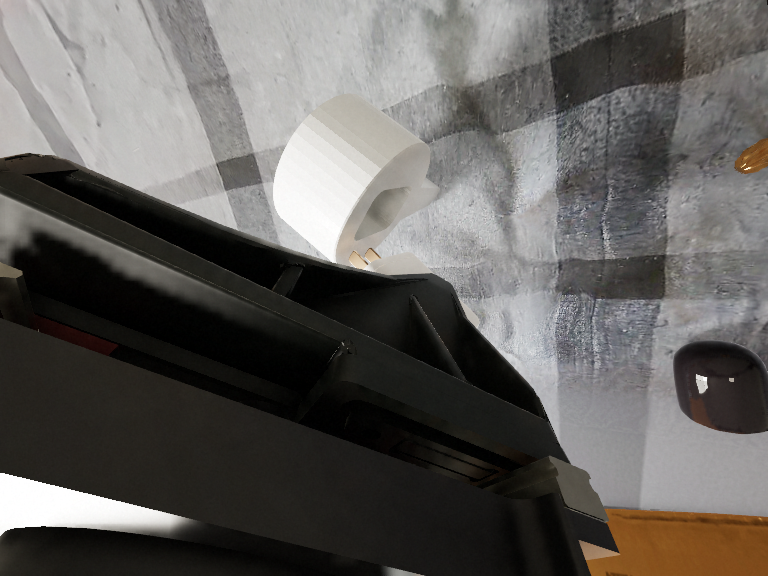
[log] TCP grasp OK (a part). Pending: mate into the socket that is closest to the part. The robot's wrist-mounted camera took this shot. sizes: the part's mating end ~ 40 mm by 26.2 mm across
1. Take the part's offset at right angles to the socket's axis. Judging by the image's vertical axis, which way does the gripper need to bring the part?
Up

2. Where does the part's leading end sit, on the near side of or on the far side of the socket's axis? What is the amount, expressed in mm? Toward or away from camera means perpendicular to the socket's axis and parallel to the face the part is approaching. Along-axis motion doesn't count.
7.4 mm to the near side

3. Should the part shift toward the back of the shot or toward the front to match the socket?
Toward the back

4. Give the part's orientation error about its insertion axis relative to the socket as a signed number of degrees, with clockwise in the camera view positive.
2°

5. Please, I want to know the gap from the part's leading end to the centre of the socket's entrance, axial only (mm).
4.9

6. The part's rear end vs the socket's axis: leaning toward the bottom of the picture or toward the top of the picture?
down

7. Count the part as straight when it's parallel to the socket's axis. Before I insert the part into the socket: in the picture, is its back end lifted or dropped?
Dropped

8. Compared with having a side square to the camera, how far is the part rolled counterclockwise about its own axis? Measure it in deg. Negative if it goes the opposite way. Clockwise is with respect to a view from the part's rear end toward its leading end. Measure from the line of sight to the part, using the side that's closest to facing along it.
32

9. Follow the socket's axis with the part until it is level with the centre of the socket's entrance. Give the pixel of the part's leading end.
(352, 246)

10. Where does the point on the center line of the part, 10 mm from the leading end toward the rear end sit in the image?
(372, 266)

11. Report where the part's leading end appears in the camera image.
(359, 252)

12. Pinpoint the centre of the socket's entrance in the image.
(384, 212)

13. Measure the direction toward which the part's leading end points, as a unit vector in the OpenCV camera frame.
[-0.66, -0.71, 0.25]

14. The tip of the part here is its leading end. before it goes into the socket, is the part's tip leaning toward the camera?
no

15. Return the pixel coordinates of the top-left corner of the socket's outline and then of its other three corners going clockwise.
(378, 190), (415, 185), (389, 227), (350, 243)

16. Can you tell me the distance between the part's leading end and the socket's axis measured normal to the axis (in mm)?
24.6

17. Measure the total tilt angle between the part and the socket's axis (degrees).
9
